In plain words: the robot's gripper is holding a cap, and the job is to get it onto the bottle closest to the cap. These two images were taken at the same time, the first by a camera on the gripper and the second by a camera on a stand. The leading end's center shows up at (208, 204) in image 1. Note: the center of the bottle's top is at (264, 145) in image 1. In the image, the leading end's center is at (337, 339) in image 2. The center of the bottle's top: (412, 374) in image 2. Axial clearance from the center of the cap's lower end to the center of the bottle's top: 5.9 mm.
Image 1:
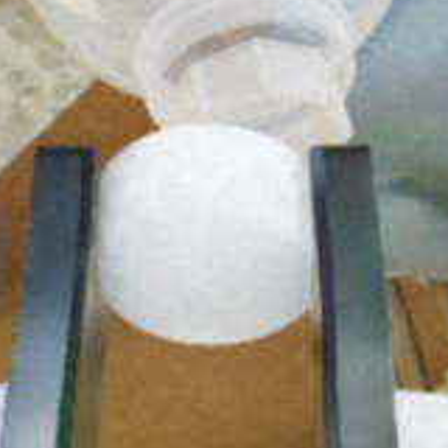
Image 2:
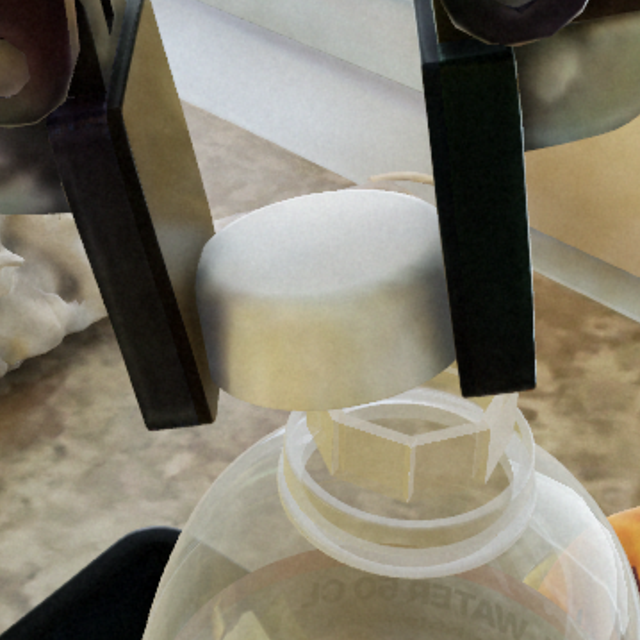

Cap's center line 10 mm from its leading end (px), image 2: (321, 248)
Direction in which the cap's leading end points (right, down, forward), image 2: [0.19, 0.87, 0.45]
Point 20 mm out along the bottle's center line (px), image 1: (299, 296)

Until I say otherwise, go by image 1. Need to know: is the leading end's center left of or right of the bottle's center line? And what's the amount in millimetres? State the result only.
8 mm left

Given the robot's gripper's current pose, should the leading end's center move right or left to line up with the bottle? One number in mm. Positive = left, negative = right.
-8
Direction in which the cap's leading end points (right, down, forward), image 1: [0.04, -0.62, 0.78]

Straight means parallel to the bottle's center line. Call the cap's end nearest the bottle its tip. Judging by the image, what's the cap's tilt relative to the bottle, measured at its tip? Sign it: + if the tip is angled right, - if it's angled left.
8°

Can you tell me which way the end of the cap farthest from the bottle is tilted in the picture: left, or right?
Left
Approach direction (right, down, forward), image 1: [-0.13, -0.73, 0.67]
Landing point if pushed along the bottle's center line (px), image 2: (336, 384)

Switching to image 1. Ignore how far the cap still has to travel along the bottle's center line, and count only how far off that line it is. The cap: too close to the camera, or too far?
Too far

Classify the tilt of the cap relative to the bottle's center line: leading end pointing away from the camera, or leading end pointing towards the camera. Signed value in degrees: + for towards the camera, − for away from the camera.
-10

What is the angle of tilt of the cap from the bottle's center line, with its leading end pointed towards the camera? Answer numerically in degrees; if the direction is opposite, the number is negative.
-10
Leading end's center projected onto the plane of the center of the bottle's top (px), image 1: (201, 163)
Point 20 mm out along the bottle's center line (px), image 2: (422, 210)
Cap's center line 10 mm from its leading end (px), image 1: (207, 274)

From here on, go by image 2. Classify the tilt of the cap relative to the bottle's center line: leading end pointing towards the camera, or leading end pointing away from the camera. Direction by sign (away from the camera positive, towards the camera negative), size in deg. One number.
-9

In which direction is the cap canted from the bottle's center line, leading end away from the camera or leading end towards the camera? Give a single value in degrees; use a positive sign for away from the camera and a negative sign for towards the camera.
-9

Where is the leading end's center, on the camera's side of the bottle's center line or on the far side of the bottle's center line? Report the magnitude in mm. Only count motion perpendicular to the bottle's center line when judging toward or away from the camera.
2 mm to the camera's side

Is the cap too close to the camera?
Yes.
